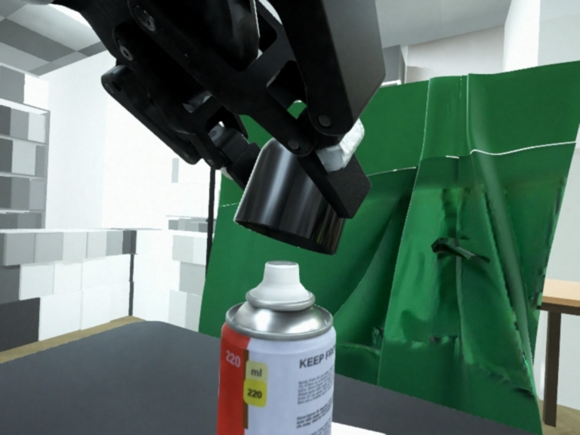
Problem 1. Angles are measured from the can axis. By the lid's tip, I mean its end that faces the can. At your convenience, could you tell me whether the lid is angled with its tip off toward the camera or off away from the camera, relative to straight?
Toward
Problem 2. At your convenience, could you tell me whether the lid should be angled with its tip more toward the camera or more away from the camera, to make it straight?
Away
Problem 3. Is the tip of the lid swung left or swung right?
It's swung left.
